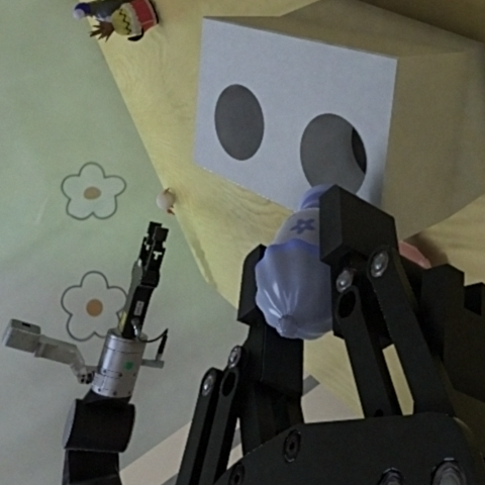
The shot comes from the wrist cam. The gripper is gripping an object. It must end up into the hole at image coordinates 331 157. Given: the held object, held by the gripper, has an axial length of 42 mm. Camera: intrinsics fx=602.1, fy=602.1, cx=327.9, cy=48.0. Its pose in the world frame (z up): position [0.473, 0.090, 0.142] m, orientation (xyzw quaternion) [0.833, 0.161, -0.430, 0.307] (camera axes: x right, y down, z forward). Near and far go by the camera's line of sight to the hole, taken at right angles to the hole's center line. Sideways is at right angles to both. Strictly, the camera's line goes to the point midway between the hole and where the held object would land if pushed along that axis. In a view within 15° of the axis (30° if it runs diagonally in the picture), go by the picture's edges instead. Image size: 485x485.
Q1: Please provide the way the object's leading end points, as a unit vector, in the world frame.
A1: [-0.59, -0.32, -0.74]

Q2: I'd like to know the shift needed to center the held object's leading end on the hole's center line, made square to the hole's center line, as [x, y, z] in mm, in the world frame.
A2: [-15.7, 4.7, -0.7]

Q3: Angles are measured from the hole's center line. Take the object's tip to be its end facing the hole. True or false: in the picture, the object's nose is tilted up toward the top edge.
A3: True

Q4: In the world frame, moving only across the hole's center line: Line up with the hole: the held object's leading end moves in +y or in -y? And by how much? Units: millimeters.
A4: 4.7 mm +y

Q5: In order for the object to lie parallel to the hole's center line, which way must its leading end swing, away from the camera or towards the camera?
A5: towards

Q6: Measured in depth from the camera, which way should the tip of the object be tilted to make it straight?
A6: Toward the camera

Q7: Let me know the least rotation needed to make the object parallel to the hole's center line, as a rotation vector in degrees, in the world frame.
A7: [-3, -27, 14]

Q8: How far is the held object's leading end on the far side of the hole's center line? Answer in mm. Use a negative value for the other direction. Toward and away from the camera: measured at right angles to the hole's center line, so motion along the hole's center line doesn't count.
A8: -5.8
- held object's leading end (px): x=334, y=214
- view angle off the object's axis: 39.0°
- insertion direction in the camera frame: [0.67, -0.04, 0.74]
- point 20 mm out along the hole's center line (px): x=283, y=170
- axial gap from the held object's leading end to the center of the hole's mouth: 11.7 mm
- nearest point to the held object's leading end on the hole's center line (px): x=304, y=164
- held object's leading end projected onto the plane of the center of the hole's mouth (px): x=361, y=204
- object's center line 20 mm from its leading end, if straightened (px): x=281, y=233
